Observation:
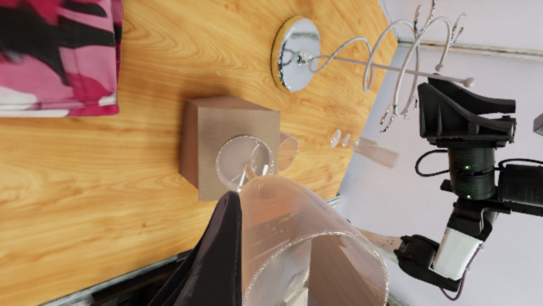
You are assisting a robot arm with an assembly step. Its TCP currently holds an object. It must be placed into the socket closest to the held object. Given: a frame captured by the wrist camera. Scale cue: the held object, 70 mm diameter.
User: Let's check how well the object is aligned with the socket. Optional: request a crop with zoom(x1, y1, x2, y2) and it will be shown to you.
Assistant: zoom(100, 6, 400, 306)
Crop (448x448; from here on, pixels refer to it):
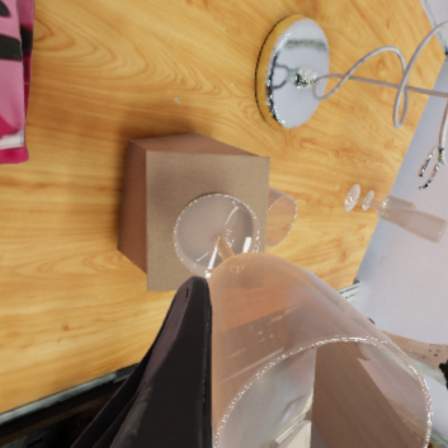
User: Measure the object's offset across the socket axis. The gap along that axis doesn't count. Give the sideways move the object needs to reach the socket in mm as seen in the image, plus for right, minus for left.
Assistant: +2.4 mm
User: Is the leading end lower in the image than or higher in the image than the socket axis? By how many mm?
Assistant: 3.8 mm higher
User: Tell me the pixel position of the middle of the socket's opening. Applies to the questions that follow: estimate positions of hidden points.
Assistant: (215, 230)
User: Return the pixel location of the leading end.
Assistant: (217, 236)
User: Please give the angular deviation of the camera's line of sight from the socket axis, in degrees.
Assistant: 14
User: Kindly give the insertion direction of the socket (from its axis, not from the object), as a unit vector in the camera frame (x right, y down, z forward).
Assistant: [-0.22, -0.19, 0.96]
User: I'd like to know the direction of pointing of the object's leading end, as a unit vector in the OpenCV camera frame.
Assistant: [-0.22, -0.17, 0.96]
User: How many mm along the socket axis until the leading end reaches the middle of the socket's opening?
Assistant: Hard to tell when looking along the axis: roughly 26 to 59 mm. A side view would help.
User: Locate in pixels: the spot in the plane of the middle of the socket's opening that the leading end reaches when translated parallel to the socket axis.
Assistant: (212, 226)
